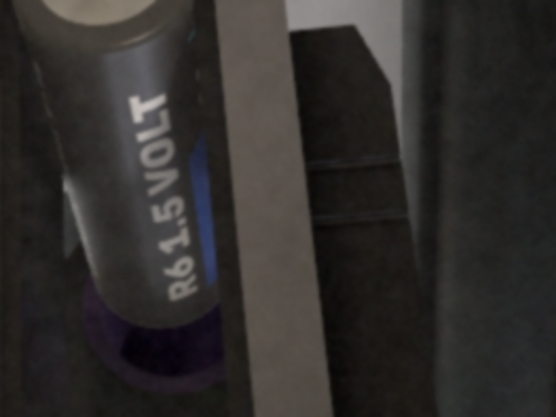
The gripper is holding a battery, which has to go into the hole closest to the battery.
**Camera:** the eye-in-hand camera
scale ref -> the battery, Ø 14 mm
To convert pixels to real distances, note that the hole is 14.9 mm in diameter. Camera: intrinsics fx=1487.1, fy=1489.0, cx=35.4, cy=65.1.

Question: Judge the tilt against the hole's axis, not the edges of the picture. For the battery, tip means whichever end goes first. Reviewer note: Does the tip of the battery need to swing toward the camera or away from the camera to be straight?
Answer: The tip needs to swing 6° away from the camera.
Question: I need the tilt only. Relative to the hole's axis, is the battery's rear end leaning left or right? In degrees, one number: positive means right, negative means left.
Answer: -1
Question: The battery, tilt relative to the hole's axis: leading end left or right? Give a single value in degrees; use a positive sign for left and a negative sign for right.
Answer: -1
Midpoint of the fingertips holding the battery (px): (122, 94)
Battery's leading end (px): (162, 266)
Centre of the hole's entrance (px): (172, 304)
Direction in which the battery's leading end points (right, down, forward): [0.16, 0.56, 0.81]
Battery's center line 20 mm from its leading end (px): (141, 165)
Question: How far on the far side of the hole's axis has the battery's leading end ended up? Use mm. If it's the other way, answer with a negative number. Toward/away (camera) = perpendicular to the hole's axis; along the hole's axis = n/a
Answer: 2.4
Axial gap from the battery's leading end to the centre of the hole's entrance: 4.7 mm
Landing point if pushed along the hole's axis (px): (165, 282)
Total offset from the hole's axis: 2.4 mm
